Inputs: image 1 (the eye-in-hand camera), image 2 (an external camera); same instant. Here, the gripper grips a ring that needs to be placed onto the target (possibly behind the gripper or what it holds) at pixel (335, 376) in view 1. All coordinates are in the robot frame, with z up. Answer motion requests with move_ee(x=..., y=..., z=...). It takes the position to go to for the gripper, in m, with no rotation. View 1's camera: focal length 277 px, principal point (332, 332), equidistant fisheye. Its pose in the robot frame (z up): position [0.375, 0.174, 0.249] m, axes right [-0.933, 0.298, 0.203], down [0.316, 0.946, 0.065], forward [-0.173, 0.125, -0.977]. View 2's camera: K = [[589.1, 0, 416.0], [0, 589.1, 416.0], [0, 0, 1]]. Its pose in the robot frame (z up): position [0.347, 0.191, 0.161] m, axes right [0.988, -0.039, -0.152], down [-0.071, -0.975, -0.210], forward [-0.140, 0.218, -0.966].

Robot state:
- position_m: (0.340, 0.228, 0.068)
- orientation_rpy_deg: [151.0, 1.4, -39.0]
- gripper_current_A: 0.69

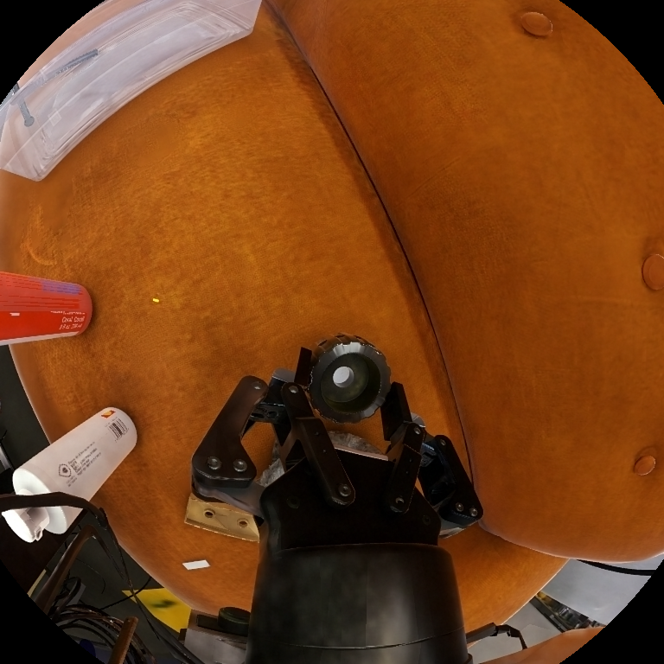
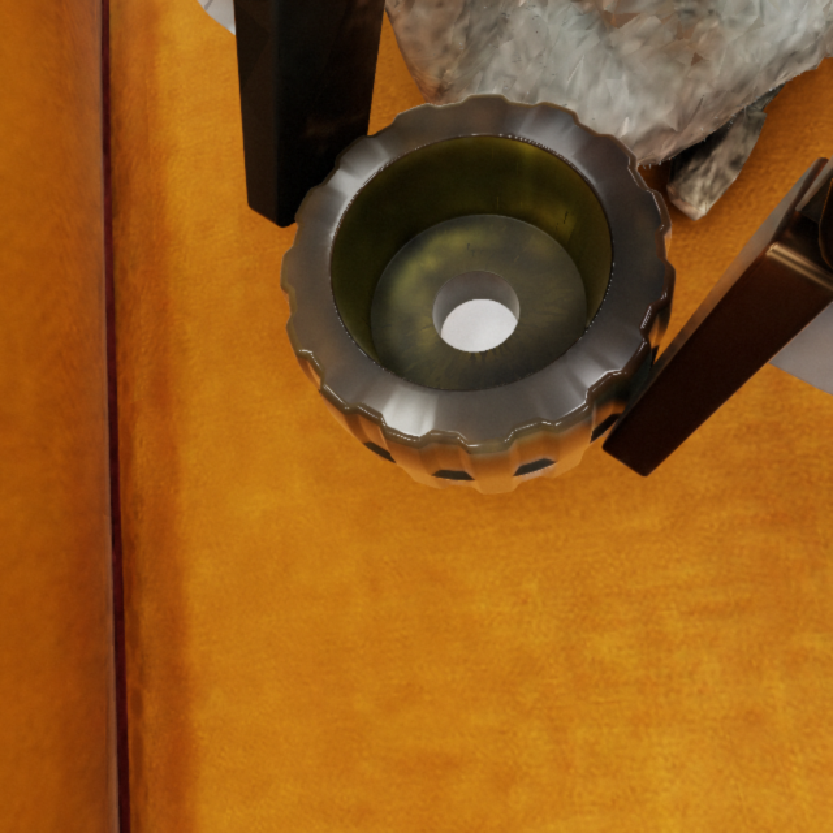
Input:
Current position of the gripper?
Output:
(0.340, 0.228, 0.068)
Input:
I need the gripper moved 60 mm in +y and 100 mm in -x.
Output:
move_ee(x=0.240, y=0.288, z=0.068)
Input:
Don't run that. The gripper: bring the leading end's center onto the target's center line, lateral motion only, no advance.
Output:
move_ee(x=0.343, y=0.232, z=0.068)
